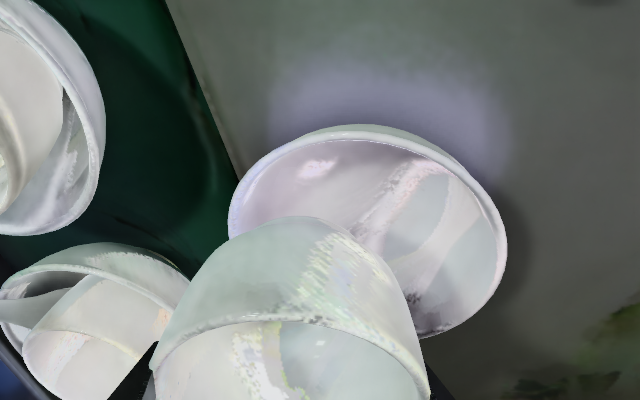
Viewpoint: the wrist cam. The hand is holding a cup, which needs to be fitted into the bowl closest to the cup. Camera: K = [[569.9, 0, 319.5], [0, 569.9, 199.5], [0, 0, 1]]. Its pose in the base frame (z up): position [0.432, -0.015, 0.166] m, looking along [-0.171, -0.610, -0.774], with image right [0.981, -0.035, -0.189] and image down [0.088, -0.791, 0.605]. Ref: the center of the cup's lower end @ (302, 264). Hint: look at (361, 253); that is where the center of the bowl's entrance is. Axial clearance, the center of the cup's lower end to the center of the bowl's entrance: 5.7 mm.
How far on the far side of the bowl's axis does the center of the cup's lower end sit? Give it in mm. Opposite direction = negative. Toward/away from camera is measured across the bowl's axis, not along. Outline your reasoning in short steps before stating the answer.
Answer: Leading end at (302, 264), bowl at (361, 253)
Gap along the axis ≈ 5.7 mm
Pushed straight in, it lands at (306, 252)
Its miss has a component of 12.8 px away from the camera
Scale that way ≈ 2.24 px/mm
Offset = 12.8 / 2.24 = 5.7 mm
=> 5.7
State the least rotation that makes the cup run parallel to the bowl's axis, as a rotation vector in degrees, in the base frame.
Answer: [-1, -8, 0]
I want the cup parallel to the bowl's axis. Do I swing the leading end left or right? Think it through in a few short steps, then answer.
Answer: Leading end at (302, 264)
30 mm back along its center line: (294, 342)
If it were straight, that would be at (279, 339)
The difference has a component of 15.0 px right
At about 3.61 px/mm, that's 15.0 / 3.61 = 4.2 mm
Its rear end leans asin(4.2 / 30) = 8° that way, so its leading end points left
=> Right
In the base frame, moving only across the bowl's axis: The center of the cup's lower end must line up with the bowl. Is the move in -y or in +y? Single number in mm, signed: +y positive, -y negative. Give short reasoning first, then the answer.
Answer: Move right ≈ 17.1 mm, along [0.98, -0.20, 0.00]
Move away from the camera ≈ -5.7 mm, along [-0.20, -0.98, 0.00]
y: 17.1 × -0.2 + -5.7 × -0.98 = 2.2 mm
=> 2.2
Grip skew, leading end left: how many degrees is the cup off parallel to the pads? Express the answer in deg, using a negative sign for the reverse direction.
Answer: -4
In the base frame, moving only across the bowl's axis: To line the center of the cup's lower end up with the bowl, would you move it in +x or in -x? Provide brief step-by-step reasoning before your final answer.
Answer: Move right ≈ 17.1 mm, along [0.98, -0.20, 0.00]
Move away from the camera ≈ -5.7 mm, along [-0.20, -0.98, 0.00]
x: 17.1 × 0.98 + -5.7 × -0.2 = 17.9 mm
=> +x
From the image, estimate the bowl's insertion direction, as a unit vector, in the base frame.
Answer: [0.00, 0.00, -1.00]
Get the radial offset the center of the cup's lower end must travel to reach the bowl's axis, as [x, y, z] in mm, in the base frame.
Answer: [17.9, 2.2, 0.0]
